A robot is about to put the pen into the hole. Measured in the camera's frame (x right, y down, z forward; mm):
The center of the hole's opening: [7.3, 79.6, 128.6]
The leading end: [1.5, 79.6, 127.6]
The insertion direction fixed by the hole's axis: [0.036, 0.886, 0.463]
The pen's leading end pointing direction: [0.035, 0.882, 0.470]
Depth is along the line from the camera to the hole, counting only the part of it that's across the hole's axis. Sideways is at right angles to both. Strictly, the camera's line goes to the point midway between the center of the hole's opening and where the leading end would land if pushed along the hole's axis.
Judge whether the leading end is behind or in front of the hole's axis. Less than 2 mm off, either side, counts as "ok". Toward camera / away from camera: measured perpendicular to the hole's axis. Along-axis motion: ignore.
ok
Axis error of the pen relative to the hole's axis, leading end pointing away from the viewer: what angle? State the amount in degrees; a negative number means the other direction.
0.5
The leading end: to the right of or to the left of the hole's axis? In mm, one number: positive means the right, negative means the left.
-6
